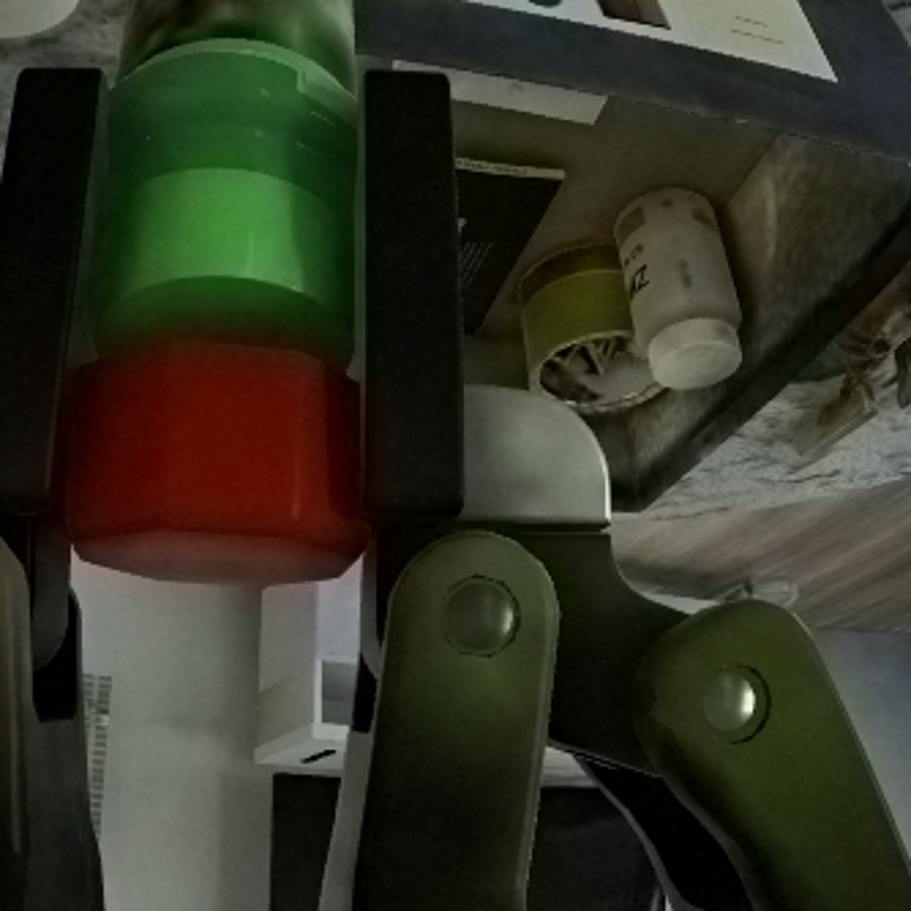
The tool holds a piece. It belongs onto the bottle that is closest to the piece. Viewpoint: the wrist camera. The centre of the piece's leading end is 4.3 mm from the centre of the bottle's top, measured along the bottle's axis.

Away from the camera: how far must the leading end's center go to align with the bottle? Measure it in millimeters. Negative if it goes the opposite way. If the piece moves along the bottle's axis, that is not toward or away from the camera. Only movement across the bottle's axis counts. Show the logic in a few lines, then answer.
Leading end at (222, 399), bottle at (222, 353)
Gap along the axis ≈ 4.3 mm
Pushed straight on, it lands at (224, 354)
Its miss has a component of 0.7 px further from the camera
Scale that way ≈ 6.36 px/mm
Offset = 0.7 / 6.36 = 0.1 mm
Answer: -0.1
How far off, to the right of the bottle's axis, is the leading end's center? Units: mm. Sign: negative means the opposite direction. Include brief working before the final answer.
Leading end at (222, 399), bottle at (222, 353)
Gap along the axis ≈ 4.3 mm
Pushed straight on, it lands at (224, 354)
Its miss has a component of 2.3 px to the right
Scale that way ≈ 12.02 px/mm
Offset = 2.3 / 12.02 = 0.2 mm
Answer: 0.2
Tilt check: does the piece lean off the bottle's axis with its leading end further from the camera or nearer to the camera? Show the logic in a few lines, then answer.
If it were straight, the piece would be seen about 61° from end-on
It's seen about 69° from end-on
Its tail end leans 69 - 61 = 8° further from the camera, so its leading end points nearer to the camera
Answer: Nearer
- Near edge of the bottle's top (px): (226, 274)
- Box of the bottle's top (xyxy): [91, 274, 354, 416]
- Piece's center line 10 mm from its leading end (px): (216, 518)
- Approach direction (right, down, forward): [0.03, -0.86, 0.51]
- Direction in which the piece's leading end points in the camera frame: [0.04, -0.93, 0.37]
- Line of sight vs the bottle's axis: 58°
